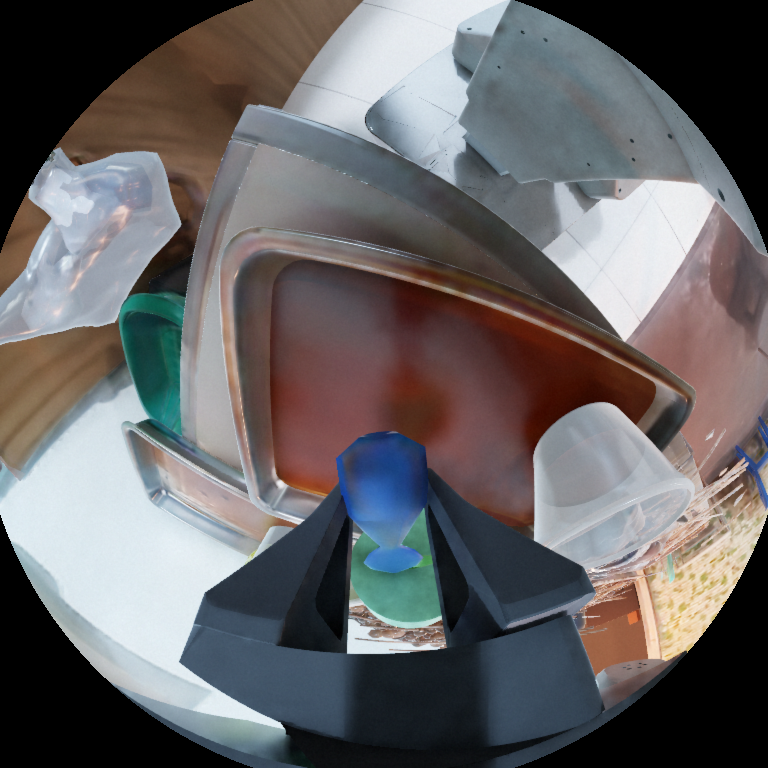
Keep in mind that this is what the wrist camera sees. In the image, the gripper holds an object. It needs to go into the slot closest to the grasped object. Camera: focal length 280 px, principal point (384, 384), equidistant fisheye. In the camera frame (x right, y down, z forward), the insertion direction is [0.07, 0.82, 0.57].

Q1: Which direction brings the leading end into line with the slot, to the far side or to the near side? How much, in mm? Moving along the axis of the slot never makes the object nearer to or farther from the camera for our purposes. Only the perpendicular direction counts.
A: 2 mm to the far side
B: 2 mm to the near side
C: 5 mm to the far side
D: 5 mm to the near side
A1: C
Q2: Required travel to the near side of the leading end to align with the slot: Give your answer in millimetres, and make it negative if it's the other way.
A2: -5
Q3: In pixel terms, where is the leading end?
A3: (394, 570)
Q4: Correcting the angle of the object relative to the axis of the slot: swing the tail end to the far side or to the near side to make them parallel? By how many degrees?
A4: 0°
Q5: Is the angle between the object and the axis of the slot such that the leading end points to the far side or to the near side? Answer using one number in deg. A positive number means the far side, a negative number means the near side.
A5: 0
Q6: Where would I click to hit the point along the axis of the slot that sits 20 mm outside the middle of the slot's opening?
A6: (412, 552)
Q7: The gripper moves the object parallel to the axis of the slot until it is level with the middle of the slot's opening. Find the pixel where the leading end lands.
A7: (394, 571)
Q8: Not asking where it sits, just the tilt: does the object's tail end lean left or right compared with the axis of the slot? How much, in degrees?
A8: 0°
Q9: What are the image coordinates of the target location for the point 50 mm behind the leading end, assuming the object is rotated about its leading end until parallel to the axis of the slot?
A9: (390, 541)
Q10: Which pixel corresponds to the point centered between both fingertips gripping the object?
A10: (386, 484)
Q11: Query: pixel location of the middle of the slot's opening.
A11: (412, 562)
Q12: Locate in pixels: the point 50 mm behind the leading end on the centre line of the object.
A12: (391, 541)
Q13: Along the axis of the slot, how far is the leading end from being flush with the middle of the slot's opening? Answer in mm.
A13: 1 mm
